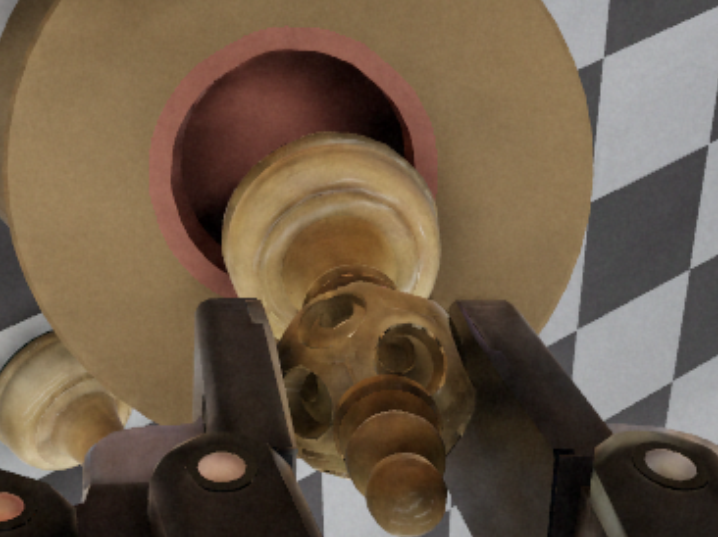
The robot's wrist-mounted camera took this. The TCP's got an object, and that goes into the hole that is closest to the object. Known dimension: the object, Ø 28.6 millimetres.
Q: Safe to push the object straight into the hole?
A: No. Swing the object's rear end 5° left and 14° up in the image, pivoting on its leading end. Shift the object 4.9 mm left and 7.5 mm up in the image. Then slide it straight in.
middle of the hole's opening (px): (293, 172)
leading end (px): (329, 232)
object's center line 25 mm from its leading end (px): (353, 310)
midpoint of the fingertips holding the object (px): (352, 373)
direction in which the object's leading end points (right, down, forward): [-0.01, -0.35, 0.94]
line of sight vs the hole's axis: 5°
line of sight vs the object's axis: 22°
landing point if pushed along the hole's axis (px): (328, 227)
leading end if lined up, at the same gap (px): (293, 176)
